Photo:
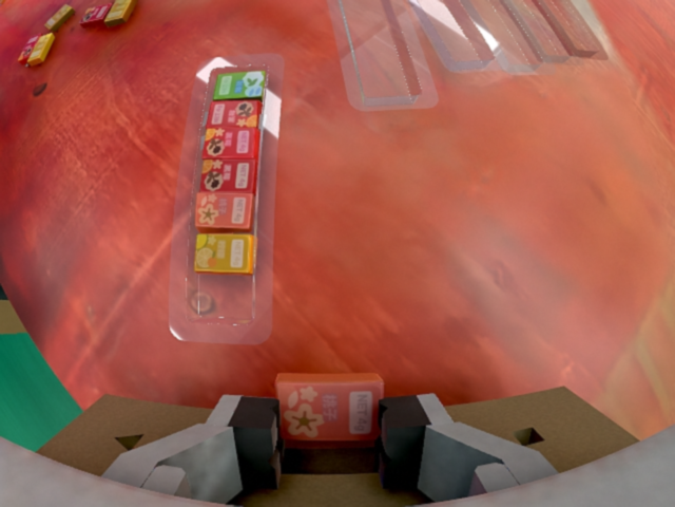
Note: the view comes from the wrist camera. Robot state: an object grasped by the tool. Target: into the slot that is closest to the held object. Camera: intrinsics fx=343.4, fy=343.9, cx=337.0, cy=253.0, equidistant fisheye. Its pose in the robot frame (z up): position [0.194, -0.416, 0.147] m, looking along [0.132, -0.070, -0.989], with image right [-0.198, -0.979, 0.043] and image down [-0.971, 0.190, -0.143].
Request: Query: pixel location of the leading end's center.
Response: [329, 438]

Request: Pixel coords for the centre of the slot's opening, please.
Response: [328, 461]

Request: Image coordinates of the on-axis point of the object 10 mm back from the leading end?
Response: [328, 405]

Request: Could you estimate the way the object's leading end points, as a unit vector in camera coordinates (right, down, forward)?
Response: [0.00, 1.00, 0.00]

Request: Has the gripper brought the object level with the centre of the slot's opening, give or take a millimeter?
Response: no

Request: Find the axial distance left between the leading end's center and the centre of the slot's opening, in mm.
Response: 8 mm

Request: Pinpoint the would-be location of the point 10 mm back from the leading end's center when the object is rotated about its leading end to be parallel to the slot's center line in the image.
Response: [328, 406]

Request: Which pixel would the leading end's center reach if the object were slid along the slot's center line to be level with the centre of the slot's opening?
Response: [329, 460]

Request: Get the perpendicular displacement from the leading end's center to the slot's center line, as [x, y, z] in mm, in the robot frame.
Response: [0.0, 0.2, 0.2]

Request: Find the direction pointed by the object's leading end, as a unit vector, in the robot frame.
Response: [-0.97, 0.19, -0.14]

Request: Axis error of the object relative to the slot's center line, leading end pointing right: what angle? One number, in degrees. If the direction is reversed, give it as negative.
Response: 0

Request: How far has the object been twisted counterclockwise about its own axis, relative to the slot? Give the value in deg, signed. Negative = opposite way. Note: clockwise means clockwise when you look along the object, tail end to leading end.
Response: 0

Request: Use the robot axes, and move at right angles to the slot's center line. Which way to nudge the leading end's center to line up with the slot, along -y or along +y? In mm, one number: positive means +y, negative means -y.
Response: 0

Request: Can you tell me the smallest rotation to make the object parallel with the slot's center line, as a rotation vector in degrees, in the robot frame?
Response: [-1, -5, 0]

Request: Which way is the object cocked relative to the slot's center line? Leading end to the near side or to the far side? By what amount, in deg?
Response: near side, 5°

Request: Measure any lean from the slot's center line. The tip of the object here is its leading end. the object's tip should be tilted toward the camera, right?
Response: no
